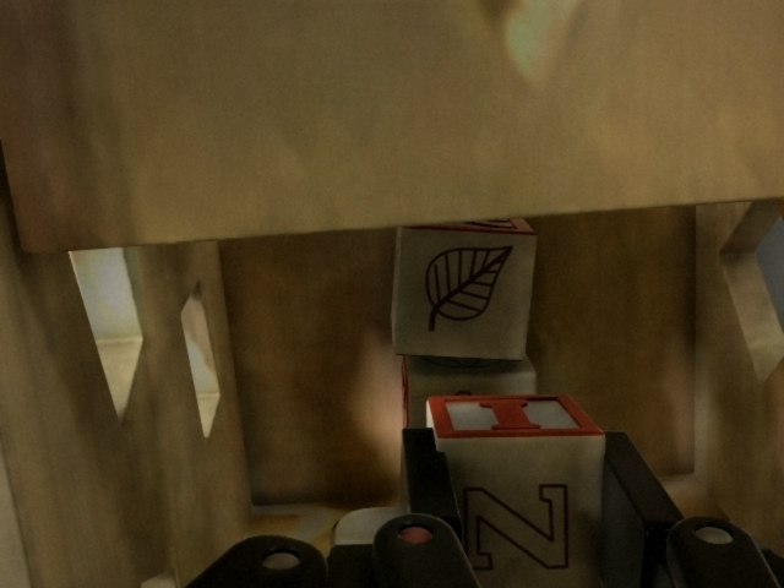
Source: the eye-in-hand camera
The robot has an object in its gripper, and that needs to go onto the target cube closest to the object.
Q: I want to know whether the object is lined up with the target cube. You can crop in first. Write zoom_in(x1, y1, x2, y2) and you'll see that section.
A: zoom_in(360, 228, 720, 588)
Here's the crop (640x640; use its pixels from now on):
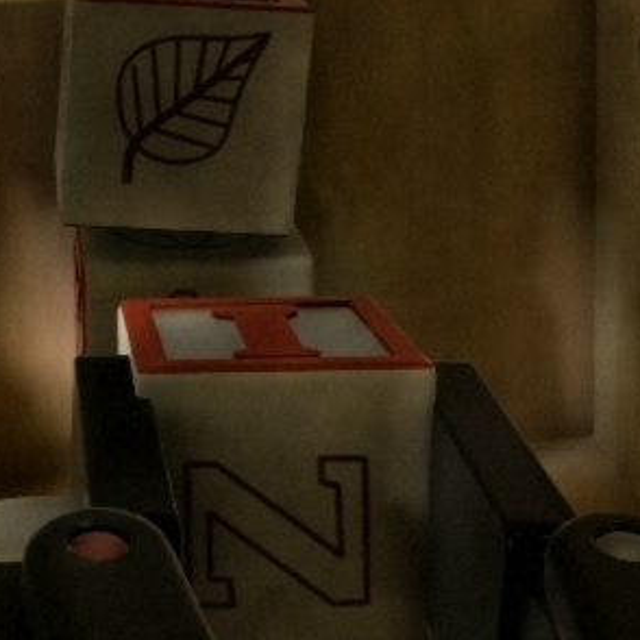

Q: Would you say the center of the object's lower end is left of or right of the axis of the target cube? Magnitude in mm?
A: 3.6 mm right

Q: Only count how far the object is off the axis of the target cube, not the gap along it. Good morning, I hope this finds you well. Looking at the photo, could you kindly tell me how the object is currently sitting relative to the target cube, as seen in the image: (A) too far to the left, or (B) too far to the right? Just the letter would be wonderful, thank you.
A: B

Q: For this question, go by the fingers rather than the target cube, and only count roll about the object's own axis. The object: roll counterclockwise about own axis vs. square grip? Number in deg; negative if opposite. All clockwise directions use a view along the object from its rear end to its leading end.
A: 2

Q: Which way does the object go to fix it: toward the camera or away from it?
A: Away from the camera, 2.0 mm.

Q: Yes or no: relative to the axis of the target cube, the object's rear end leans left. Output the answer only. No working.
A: no

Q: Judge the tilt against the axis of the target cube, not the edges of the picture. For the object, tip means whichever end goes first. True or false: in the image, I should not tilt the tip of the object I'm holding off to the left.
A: True

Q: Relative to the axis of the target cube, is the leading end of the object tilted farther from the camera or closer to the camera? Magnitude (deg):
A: 7° farther

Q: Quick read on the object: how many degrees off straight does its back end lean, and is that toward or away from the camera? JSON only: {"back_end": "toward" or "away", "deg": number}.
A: {"back_end": "toward", "deg": 7}

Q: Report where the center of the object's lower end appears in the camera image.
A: [244, 424]

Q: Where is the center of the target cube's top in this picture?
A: [199, 368]

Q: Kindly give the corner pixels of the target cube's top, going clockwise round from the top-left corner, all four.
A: [79, 263], [317, 256], [314, 469], [84, 476]

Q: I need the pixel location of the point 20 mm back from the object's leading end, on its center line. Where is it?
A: [271, 484]

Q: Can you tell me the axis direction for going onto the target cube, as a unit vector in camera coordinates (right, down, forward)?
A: [-0.02, -0.25, 0.97]

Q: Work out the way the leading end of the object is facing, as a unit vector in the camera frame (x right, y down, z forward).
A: [-0.03, -0.13, 0.99]

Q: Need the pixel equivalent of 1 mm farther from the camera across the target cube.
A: 7.1

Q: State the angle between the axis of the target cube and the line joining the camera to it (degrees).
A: 24
